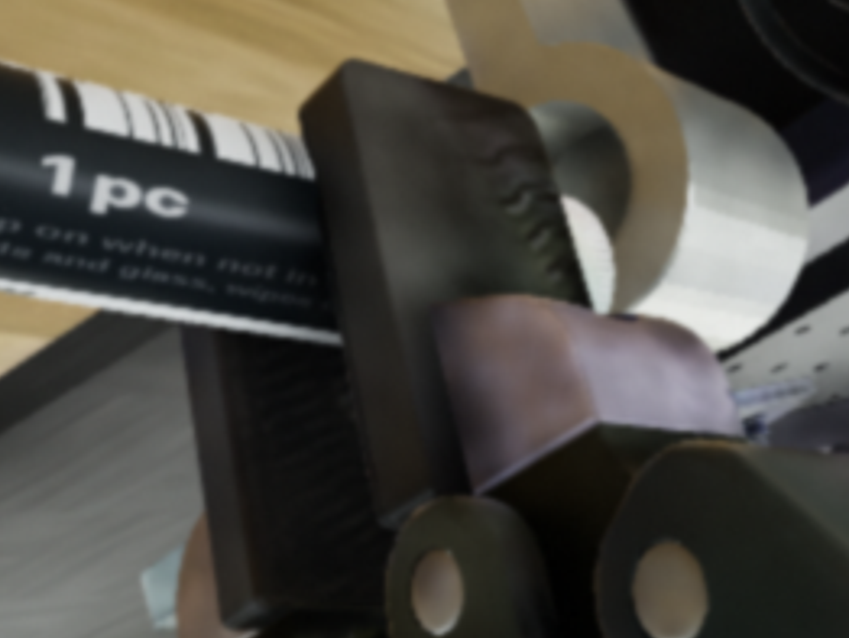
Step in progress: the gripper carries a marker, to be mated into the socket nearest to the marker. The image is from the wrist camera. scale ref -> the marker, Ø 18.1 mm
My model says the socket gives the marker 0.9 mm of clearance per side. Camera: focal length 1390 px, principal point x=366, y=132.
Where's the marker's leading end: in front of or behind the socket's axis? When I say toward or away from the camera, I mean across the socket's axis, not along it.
in front
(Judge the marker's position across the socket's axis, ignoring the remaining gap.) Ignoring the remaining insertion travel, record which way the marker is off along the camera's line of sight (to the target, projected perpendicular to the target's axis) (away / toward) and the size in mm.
Toward, 11.5 mm
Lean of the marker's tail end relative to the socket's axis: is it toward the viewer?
no
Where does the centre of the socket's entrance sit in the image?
x=552, y=187
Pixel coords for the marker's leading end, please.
x=548, y=287
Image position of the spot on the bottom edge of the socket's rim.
x=532, y=274
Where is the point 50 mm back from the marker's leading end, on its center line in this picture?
x=84, y=193
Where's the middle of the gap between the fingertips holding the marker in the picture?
x=343, y=173
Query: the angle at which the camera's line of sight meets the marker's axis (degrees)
47°
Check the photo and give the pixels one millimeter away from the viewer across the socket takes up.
7.6
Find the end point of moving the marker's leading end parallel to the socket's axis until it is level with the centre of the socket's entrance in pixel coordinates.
x=620, y=300
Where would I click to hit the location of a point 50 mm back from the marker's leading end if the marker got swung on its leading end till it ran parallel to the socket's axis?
x=181, y=221
